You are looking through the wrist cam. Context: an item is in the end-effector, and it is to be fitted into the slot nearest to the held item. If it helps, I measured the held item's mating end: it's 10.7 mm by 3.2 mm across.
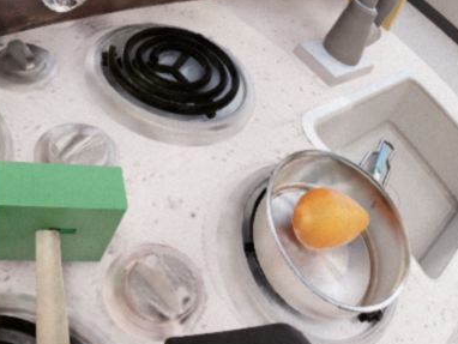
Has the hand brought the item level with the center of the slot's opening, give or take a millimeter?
Yes

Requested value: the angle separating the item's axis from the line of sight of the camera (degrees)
61°

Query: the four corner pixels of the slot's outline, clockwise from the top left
(48, 228), (76, 228), (74, 234), (47, 233)

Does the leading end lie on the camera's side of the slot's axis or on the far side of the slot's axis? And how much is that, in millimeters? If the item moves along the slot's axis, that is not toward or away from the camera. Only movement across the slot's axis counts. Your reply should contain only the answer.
Camera's side, 0.8 mm

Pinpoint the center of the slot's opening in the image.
(62, 231)

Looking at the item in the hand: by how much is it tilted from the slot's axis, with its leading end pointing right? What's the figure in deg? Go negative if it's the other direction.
1

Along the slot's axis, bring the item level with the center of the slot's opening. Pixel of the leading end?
(47, 230)

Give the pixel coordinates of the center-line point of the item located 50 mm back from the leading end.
(49, 341)

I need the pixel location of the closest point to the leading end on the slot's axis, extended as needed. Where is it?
(62, 232)

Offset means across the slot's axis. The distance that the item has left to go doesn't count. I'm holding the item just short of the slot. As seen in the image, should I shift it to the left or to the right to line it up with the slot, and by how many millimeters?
To the right, 6.6 mm

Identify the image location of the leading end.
(47, 231)
